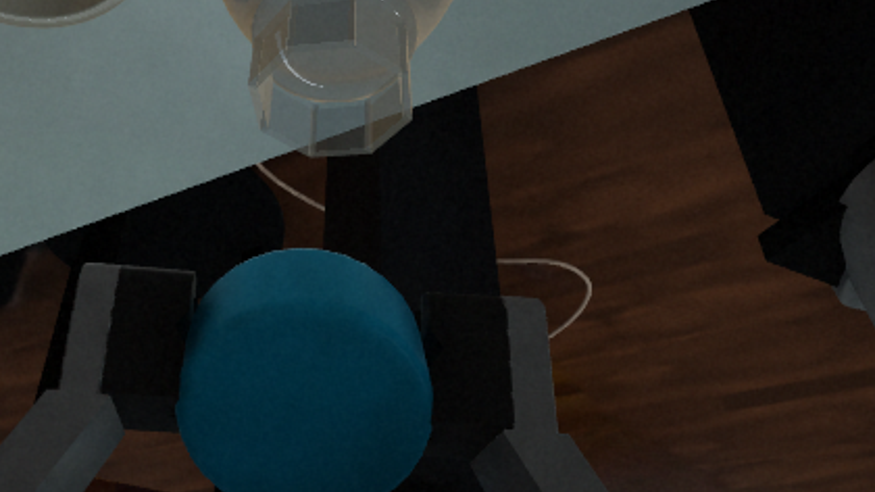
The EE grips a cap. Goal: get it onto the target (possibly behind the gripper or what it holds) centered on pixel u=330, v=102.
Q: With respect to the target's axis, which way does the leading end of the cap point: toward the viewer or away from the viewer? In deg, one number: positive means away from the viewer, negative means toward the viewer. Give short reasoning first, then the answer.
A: If it were straight, the cap would be seen about 59° from end-on
It's seen about 33° from end-on
Its tail end leans 59 - 33 = 26° toward the viewer, so its leading end points away from the viewer
=> 26
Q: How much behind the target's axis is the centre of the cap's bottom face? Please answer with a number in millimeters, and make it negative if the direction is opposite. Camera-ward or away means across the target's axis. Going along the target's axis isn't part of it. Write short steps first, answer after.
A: Leading end at [302, 348], target at [330, 102]
Gap along the axis ≈ 37.0 mm
Pushed straight on, it lands at [314, 147]
Its miss has a component of 45.3 px away from the viewer
Scale that way ≈ 4.49 px/mm
Offset = 45.3 / 4.49 = 10.1 mm
=> 10.1
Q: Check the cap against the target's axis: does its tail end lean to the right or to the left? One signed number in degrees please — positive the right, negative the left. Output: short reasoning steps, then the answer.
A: Leading end at [302, 348]
10 mm back along its center line: [303, 393]
If it were straight, that would be at [298, 417]
The difference has a component of 3.4 px to the right
At about 8.04 px/mm, that's 3.4 / 8.04 = 0.4 mm
Its tail end leans asin(0.4 / 10) = 2° that way, so its leading end points to the left
=> 2
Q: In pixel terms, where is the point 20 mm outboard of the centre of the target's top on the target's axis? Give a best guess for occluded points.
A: [325, 203]
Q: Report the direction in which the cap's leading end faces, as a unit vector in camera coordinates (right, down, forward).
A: [0.06, -0.35, 0.93]
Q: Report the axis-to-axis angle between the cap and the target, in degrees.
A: 26°
